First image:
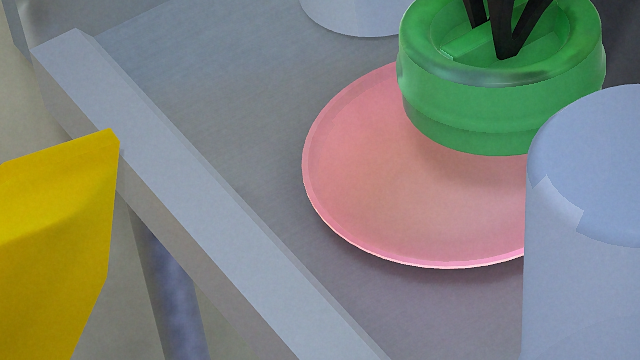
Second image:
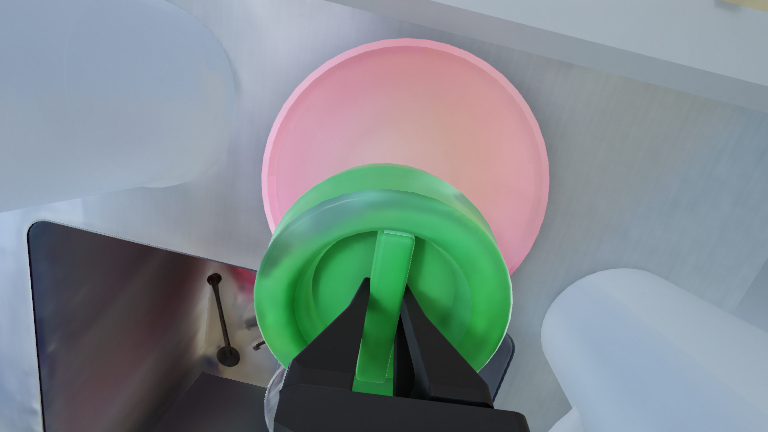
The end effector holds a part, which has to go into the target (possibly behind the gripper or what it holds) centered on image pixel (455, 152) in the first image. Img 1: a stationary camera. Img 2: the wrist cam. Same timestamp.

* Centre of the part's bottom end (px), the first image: [501, 94]
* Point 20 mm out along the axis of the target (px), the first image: [453, 129]
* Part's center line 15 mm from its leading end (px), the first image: [500, 75]
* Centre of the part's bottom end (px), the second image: [383, 260]
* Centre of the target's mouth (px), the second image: [401, 197]
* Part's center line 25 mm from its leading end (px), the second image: [383, 282]
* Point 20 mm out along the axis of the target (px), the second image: [401, 204]
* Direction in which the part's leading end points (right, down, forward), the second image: [0.01, -0.35, 0.94]
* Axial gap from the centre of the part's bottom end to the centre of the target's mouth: 30.1 mm
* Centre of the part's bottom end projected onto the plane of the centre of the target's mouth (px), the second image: [386, 243]
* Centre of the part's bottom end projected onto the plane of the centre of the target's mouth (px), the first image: [502, 129]
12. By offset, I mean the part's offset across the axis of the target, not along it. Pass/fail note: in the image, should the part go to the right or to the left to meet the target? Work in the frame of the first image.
To the left
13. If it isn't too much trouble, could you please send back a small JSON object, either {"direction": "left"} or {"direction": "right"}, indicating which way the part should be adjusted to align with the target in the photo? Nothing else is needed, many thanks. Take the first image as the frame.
{"direction": "left"}
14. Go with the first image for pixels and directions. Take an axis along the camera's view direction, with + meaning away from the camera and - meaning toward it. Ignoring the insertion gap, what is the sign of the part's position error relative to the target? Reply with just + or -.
+
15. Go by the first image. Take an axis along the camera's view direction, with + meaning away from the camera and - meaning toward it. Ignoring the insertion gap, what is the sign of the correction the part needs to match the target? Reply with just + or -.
-
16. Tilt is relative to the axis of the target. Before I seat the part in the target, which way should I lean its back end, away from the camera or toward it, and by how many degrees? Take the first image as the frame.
Toward the camera, by 5 degrees.
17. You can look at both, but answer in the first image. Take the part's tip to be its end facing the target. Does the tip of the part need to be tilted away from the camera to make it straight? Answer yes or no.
yes
